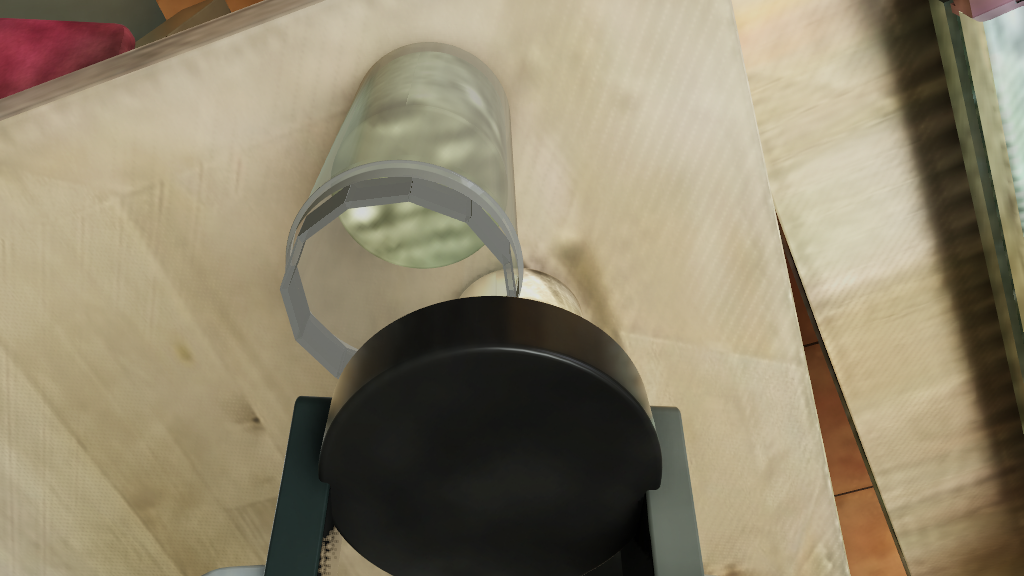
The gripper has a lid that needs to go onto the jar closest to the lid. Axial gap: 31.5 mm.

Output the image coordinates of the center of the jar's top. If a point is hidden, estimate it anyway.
(400, 302)

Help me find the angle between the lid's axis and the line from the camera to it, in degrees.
41°

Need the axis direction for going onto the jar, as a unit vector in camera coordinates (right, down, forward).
[-0.02, -0.51, 0.86]

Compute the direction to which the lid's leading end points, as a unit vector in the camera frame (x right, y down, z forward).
[-0.03, -0.53, 0.85]

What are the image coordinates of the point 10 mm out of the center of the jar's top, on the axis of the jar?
(395, 332)

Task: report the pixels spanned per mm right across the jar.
5.4

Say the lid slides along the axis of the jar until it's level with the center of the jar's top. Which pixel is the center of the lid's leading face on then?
(490, 321)

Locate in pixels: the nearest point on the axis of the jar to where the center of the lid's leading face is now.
(381, 408)

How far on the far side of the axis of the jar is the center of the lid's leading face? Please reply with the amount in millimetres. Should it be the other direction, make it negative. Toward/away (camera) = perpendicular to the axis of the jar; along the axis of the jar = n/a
2.4

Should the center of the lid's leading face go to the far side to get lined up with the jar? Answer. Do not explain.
no

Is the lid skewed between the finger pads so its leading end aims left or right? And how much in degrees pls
0°

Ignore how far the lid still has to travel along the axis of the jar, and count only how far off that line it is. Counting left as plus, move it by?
17.3 mm

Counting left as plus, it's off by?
-17.3 mm

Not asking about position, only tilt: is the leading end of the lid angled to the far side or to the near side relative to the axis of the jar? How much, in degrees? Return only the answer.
near side, 1°
